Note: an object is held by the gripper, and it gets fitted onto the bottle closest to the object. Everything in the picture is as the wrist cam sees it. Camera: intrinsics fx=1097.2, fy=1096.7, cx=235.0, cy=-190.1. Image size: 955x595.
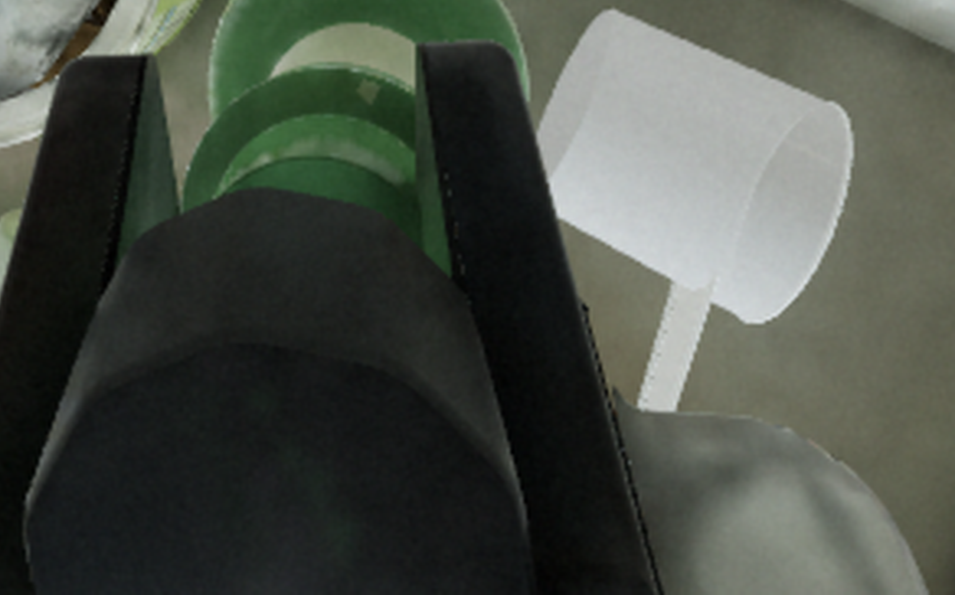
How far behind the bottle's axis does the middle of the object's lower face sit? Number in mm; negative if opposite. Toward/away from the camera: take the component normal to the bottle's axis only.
-3.3
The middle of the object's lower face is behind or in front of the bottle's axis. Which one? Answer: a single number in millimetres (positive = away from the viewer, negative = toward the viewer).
-3.3
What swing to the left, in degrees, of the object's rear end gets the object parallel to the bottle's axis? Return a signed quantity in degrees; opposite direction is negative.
7.0
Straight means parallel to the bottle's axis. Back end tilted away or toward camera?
away
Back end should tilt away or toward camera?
toward
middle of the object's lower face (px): [284, 373]
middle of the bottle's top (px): [316, 289]
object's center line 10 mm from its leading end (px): [276, 505]
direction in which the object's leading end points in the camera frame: [0.08, -0.11, 0.99]
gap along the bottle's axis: 22.0 mm
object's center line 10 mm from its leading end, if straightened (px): [258, 467]
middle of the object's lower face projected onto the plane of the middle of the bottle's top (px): [319, 245]
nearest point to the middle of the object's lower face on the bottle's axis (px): [280, 434]
